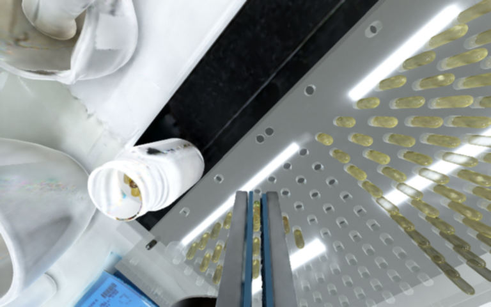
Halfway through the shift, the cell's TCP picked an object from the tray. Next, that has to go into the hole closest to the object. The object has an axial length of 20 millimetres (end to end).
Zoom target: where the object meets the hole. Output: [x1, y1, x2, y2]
[210, 140, 310, 240]
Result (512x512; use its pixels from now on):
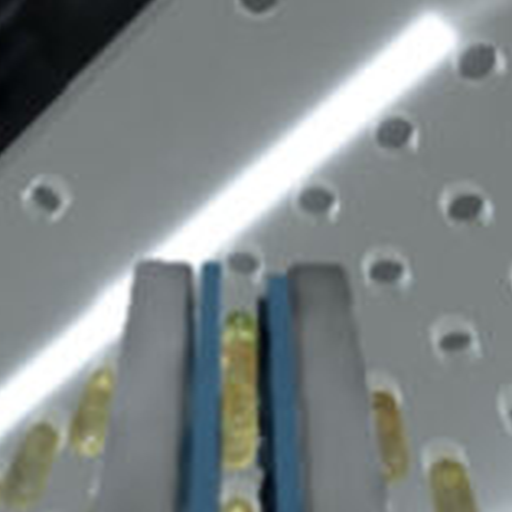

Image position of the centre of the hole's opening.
(241, 271)

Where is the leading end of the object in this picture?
(239, 322)

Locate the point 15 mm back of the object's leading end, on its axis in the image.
(239, 396)

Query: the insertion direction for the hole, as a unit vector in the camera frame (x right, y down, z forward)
[0.14, -0.23, 0.96]

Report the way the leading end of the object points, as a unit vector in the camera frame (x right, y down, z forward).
[0.06, -0.24, 0.97]

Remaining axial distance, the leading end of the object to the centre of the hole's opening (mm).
22.5 mm

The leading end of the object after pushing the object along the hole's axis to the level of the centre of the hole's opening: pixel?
(251, 245)

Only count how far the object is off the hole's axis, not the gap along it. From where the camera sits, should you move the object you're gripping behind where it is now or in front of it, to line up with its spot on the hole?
Behind

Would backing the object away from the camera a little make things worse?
No

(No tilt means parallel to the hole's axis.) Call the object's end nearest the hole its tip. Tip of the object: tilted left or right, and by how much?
Left by 5°

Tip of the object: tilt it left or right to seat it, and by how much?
Right by 5°
